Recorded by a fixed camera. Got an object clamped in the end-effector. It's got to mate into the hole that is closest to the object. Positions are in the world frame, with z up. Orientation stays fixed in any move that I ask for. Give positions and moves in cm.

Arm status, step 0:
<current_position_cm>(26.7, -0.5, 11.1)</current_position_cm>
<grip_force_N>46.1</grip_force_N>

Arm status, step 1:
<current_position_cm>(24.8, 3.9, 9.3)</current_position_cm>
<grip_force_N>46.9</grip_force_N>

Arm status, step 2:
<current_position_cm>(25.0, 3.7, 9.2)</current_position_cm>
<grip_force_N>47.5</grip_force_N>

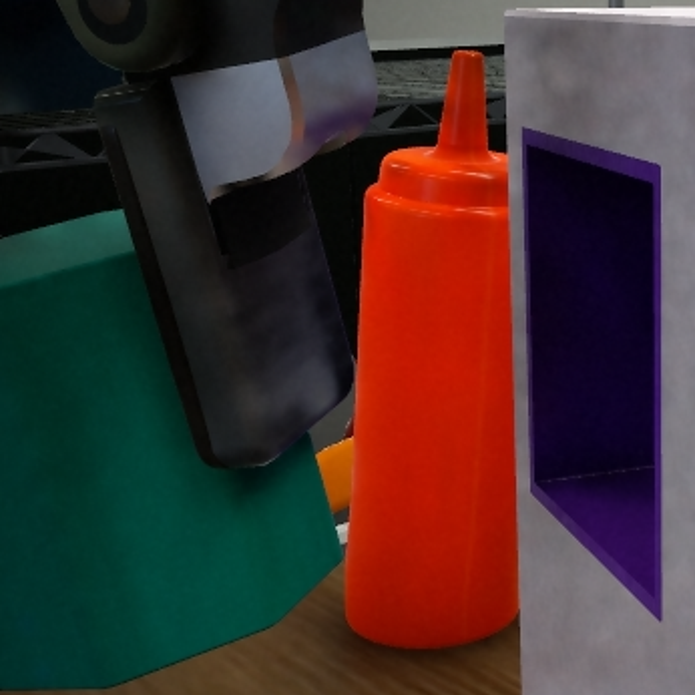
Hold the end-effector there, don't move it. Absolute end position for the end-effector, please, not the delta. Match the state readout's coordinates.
(25.0, 3.7, 9.2)
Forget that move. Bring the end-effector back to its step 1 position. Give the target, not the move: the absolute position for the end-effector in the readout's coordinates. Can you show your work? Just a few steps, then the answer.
Now at (25.0, 3.7, 9.2)
Move by (-0.2, 0.2, 0.1)
x: 25.0 - 0.2 = 24.8
y: 3.7 + 0.2 = 3.9
z: 9.2 + 0.1 = 9.3
So: (24.8, 3.9, 9.3)
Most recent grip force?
47.5 N
